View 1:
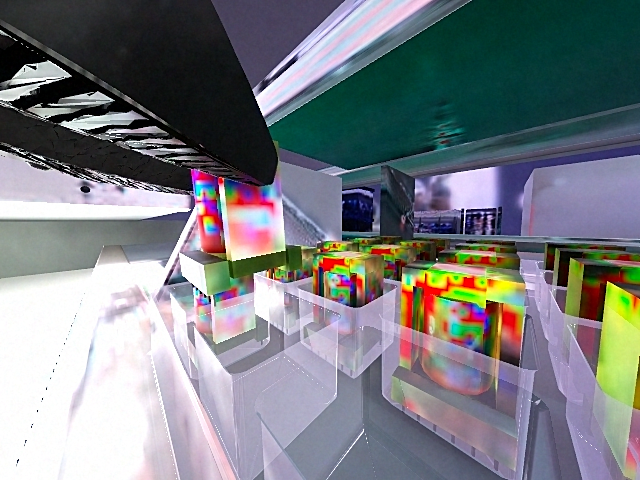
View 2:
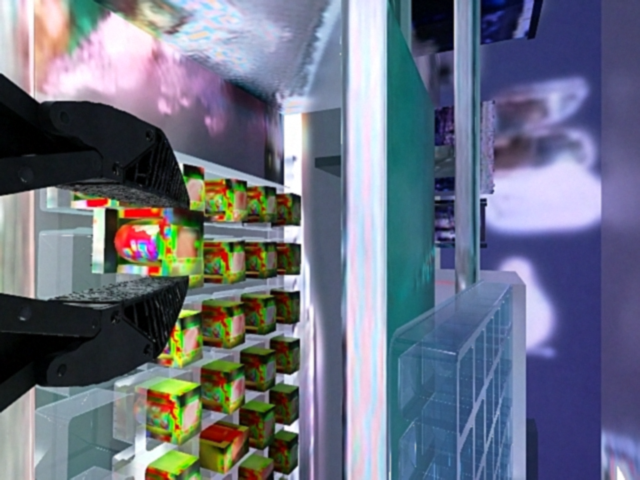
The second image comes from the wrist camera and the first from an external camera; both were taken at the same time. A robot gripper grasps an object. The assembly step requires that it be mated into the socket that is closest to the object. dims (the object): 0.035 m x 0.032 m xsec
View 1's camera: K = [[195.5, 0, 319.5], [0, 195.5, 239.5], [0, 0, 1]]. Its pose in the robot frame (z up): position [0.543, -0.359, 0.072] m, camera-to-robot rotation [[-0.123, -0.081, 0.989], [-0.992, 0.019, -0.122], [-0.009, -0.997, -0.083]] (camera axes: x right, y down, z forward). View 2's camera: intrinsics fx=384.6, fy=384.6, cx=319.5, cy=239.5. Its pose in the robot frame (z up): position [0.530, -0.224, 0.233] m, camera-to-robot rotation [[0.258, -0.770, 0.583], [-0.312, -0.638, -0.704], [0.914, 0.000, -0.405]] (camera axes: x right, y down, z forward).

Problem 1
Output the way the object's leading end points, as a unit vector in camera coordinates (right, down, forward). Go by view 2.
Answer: [-0.89, -0.01, 0.46]

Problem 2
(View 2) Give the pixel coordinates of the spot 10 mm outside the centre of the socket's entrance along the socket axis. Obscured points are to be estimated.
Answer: [121, 265]

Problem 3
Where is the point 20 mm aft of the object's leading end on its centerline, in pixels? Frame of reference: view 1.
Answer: [239, 234]

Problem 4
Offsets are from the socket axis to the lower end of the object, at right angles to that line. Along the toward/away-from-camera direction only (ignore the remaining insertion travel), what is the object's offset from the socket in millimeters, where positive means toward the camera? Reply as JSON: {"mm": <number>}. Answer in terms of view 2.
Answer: {"mm": 2.2}

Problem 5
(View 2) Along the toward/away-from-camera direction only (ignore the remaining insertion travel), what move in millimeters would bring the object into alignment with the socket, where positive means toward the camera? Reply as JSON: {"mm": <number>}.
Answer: {"mm": -2.2}

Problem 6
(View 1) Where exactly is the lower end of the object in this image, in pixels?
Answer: [244, 283]

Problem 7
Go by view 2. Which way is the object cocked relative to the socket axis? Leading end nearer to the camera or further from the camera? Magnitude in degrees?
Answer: 3° further

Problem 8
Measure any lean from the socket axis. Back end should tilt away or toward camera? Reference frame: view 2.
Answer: away

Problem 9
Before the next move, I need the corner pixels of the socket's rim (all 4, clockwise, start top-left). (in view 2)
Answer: [73, 227], [139, 230], [138, 297], [71, 306]

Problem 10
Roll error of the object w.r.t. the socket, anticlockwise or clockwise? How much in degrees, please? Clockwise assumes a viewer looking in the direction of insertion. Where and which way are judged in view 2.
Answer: 0°

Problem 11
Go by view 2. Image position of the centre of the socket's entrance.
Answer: [108, 265]

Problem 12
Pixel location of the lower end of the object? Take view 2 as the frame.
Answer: [118, 241]

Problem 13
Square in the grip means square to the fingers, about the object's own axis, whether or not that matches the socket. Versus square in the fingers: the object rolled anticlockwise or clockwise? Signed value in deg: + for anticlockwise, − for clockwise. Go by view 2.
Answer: -1

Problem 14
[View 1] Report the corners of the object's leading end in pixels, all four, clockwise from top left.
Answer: [191, 287], [262, 269], [294, 279], [213, 307]

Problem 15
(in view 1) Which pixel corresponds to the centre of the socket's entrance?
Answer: [266, 316]

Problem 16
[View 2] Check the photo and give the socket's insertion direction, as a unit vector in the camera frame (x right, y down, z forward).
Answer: [-0.91, 0.00, 0.40]

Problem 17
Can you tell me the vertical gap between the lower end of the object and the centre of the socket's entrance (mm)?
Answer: 10.2

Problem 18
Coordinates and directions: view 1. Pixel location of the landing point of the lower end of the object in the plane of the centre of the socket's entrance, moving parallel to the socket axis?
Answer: [245, 307]

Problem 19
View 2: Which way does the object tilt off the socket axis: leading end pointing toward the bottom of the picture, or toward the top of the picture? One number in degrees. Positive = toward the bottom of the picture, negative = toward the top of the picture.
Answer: -1

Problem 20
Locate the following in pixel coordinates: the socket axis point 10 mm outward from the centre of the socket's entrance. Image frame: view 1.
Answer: [265, 290]

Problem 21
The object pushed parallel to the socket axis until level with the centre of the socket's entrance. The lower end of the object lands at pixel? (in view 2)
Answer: [105, 241]

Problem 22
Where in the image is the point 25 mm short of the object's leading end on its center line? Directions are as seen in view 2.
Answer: [150, 241]

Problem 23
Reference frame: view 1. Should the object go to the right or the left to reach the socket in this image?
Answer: The right

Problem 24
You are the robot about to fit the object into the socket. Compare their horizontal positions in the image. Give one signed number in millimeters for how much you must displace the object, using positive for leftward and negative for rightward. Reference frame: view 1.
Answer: -7.6 mm
